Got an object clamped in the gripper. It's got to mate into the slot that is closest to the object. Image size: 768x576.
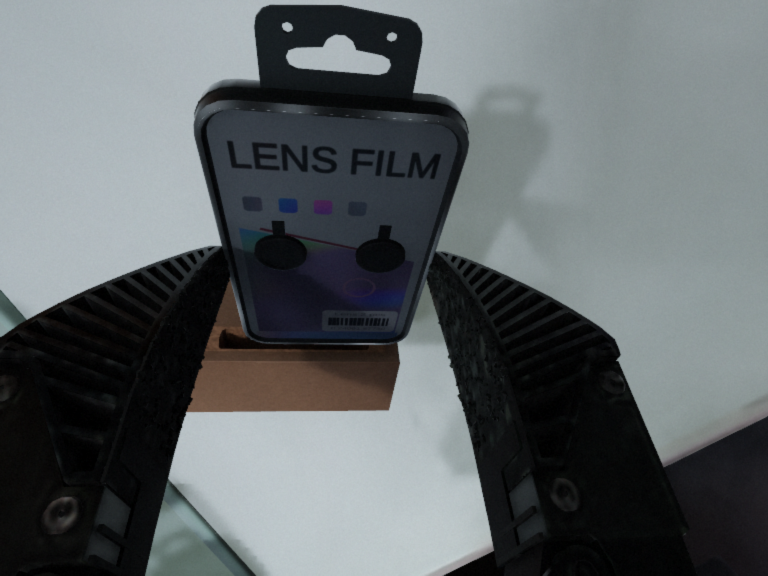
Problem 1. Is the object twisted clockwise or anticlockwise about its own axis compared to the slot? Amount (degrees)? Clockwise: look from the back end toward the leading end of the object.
0 degrees
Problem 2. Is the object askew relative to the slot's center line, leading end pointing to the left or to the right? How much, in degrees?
1 degree right
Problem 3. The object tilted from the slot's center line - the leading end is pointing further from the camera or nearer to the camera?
further
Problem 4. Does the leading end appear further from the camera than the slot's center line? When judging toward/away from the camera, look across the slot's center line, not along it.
no
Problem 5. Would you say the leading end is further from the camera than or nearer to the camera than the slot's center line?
nearer
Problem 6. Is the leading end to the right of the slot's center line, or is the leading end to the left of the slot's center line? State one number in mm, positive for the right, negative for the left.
11.4
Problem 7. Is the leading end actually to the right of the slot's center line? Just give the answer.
yes
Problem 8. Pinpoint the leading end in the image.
(327, 335)
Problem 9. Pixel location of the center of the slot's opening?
(295, 339)
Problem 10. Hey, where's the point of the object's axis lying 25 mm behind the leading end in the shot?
(329, 295)
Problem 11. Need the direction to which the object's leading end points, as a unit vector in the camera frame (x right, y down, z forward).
[-0.12, 0.57, 0.81]
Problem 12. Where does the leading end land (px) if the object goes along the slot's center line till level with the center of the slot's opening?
(326, 358)
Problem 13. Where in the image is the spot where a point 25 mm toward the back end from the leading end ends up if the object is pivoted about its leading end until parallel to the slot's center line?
(329, 284)
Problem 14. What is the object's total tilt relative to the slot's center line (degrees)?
10
